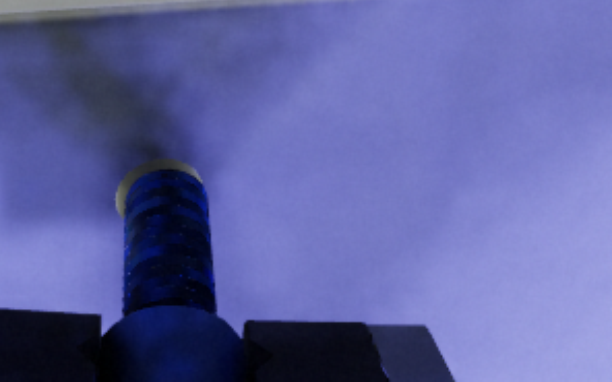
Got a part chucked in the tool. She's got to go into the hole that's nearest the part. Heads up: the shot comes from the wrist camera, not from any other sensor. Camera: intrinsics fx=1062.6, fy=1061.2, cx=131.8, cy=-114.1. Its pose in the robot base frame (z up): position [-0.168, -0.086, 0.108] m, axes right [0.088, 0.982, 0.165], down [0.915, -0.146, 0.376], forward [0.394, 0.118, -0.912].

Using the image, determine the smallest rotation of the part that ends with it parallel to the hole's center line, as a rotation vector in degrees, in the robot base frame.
[-11, 0, 0]
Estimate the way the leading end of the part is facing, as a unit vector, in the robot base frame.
[-0.01, 0.19, -0.98]
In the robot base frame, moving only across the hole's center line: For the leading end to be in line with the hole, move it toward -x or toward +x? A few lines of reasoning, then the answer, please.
Move to the right ≈ -0.6 mm, along [-0.15, 0.99, 0.00]
Move away from the viewer ≈ 2.5 mm, along [0.99, 0.15, 0.00]
x: -0.6 × -0.15 + 2.5 × 0.99 = 2.6 mm
So: +x
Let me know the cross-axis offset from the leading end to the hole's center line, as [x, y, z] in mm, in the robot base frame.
[2.6, -0.2, 0.0]
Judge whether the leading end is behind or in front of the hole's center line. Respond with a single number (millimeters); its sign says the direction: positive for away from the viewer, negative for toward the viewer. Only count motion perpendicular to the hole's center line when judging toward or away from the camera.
-2.5
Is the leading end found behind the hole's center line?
No
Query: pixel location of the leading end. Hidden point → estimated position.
[166, 198]
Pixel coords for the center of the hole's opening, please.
[159, 196]
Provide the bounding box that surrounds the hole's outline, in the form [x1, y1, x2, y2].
[116, 159, 201, 231]
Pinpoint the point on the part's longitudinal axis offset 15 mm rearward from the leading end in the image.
[168, 314]
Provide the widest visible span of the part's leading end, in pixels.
83
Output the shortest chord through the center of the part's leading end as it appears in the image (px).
65
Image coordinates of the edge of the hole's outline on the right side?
[201, 183]
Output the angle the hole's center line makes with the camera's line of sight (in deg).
40
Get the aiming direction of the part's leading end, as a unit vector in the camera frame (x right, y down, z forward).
[0.02, -0.40, 0.91]
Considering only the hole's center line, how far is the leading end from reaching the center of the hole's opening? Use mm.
3.6 mm
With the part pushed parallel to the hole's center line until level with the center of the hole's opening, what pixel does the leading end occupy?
[159, 175]
